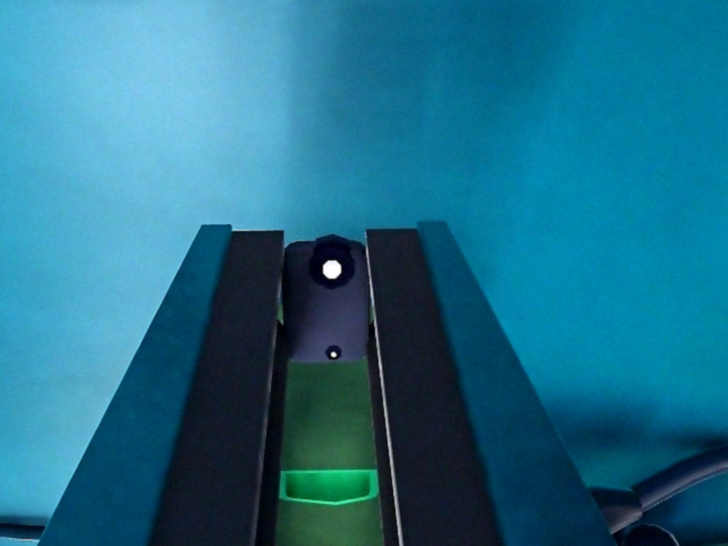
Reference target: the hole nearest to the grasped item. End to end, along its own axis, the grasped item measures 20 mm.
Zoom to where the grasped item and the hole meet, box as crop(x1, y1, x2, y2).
crop(170, 176, 540, 546)
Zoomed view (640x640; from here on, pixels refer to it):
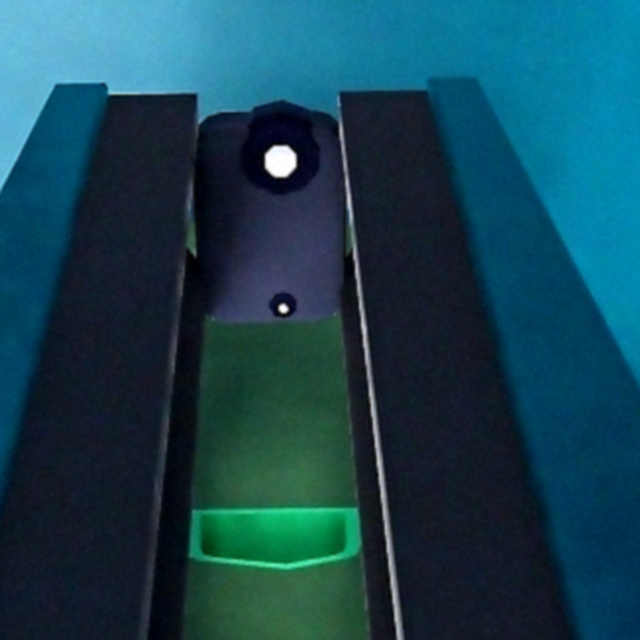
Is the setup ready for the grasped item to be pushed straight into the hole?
No. Swing the grasped item's back end 13 degrees closer to the camera, pivoting on its leading end. Then guide it straight in.
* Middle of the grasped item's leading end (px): x=272, y=316
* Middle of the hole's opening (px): x=273, y=538
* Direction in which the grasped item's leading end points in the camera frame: [0.00, 0.93, 0.36]
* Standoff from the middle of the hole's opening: 29.5 mm
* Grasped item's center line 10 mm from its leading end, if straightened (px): x=273, y=226
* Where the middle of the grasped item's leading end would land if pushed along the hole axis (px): x=271, y=541
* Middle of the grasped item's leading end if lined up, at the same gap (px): x=275, y=314
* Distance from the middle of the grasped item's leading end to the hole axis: 0.4 mm
